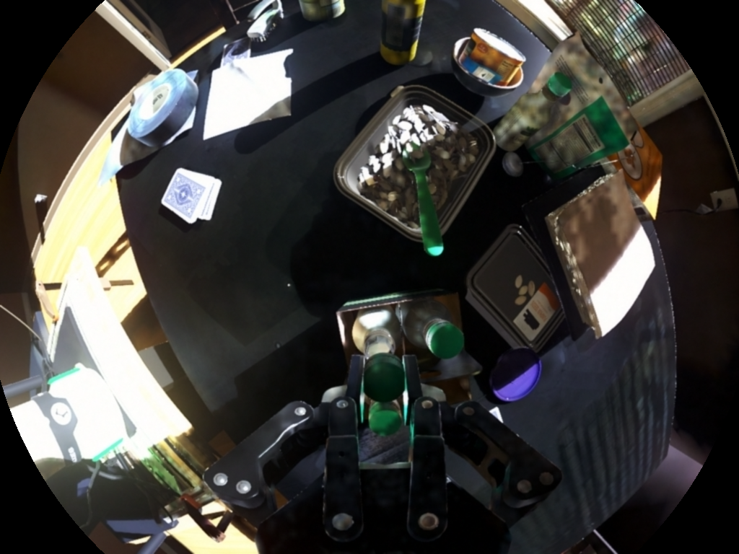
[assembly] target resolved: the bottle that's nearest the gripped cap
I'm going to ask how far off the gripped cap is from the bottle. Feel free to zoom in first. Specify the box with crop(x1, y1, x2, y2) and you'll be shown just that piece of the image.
crop(330, 310, 430, 410)
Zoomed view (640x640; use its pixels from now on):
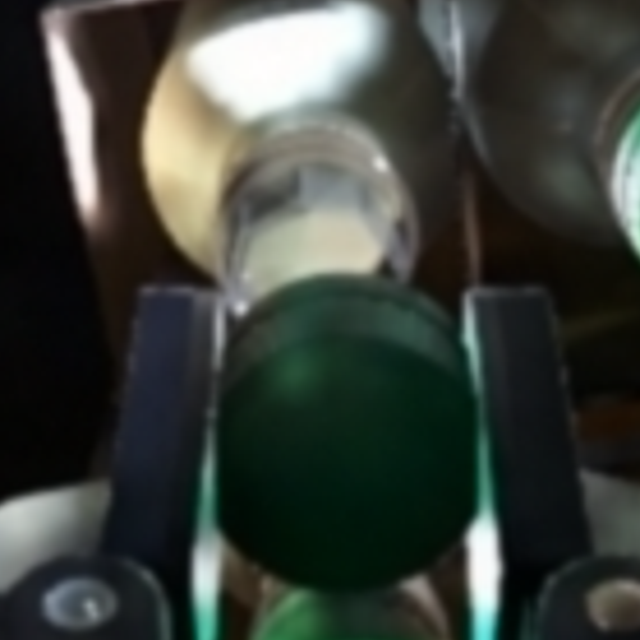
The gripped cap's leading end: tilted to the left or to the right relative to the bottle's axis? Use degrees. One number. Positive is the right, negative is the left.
2
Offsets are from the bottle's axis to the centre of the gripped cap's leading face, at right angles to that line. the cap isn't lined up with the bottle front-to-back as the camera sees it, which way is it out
back, away from the camera
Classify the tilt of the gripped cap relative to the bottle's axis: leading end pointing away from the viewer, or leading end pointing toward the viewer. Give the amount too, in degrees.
2° toward
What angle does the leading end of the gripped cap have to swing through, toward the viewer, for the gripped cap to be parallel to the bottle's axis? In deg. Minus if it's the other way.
-2
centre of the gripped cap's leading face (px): (343, 393)
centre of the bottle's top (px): (317, 284)
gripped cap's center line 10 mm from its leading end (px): (344, 438)
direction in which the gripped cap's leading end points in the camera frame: [0.04, -0.06, 1.00]
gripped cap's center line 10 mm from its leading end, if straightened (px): (347, 433)
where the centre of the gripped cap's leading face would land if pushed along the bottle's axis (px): (333, 298)
